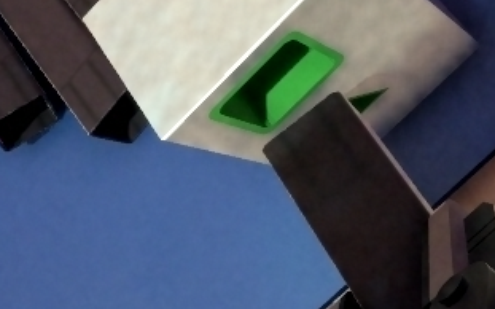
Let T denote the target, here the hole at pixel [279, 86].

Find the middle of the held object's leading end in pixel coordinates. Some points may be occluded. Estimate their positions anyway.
(315, 135)
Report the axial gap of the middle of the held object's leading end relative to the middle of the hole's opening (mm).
8.8 mm
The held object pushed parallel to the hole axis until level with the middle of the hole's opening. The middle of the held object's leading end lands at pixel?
(294, 107)
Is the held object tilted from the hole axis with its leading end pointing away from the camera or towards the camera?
Away
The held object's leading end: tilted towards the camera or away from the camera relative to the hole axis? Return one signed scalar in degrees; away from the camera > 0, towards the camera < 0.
6
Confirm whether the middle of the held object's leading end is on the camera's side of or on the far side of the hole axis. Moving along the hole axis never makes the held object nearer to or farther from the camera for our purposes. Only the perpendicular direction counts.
Far side
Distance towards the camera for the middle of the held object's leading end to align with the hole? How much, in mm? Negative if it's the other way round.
12.6
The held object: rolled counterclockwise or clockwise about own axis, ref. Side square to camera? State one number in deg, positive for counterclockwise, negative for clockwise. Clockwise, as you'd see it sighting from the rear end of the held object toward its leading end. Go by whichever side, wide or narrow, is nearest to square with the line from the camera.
6
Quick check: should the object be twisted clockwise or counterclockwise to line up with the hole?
counterclockwise
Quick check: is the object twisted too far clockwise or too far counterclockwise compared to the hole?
clockwise
